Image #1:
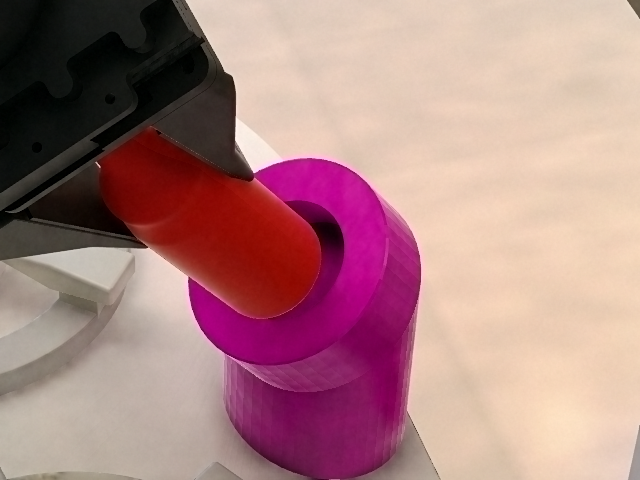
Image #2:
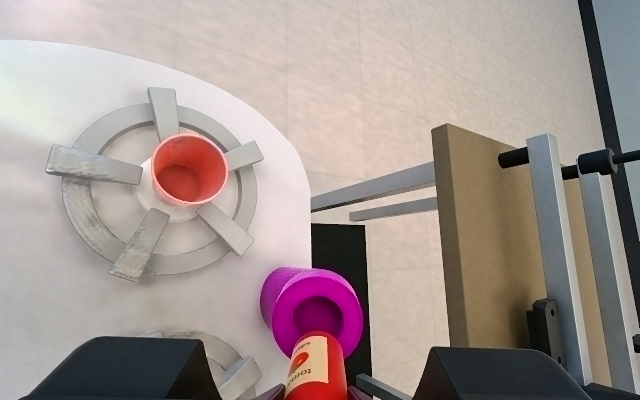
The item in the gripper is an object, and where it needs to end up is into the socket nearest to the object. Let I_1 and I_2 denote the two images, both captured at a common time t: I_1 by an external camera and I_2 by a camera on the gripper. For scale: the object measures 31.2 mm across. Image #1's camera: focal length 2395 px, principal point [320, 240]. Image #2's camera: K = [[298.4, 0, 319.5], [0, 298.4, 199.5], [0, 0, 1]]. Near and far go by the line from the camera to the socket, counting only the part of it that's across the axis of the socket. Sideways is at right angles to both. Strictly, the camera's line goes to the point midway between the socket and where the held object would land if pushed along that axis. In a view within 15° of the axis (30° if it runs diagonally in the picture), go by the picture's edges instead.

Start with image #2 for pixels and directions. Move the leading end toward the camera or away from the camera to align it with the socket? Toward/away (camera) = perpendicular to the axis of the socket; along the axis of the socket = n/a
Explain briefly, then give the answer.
Image #2: leading end at [317, 354], socket at [317, 322]
Image #1: leading end at [272, 267], socket at [285, 259]
Let g be the gap along the axis, d the offset away from image #2's camera, and s the offset to the right in image #2
s ≈ 0.5 mm
In image #2 it looks 18.7 mm out along the axis: 0.37 g + 0.93 d = 18.7
In image #1 it looks 1.4 mm out along the axis: 0.57 g - 0.77 d - 0.29 s = 1.4
Solving: g = 19.4 mm, d = 12.4 mm
Final answer: Toward
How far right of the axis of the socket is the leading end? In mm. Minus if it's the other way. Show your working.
Leading end at [317, 354], socket at [317, 322]
Gap along the axis ≈ 19.3 mm
Pushed straight in, it lands at [317, 340]
Its miss has a component of 0.7 px right
Scale that way ≈ 1.45 px/mm
Offset = 0.7 / 1.45 = 0.5 mm
Final answer: 0.5
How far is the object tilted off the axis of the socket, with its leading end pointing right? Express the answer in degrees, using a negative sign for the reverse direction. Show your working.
Leading end at [317, 354]
30 mm back along its center line: [316, 383]
If it were straight, that would be at [317, 383]
The difference has a component of 0.7 px left
At about 1.91 px/mm, that's 0.7 / 1.91 = 0.4 mm
Its back end leans asin(0.4 / 30) = 1° that way, so its leading end points right
Final answer: 1
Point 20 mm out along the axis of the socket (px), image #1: [253, 232]
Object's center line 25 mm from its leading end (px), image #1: [229, 233]
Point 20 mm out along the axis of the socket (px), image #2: [317, 335]
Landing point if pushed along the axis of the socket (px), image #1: [303, 292]
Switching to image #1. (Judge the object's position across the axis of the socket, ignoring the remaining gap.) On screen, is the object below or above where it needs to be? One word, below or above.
below
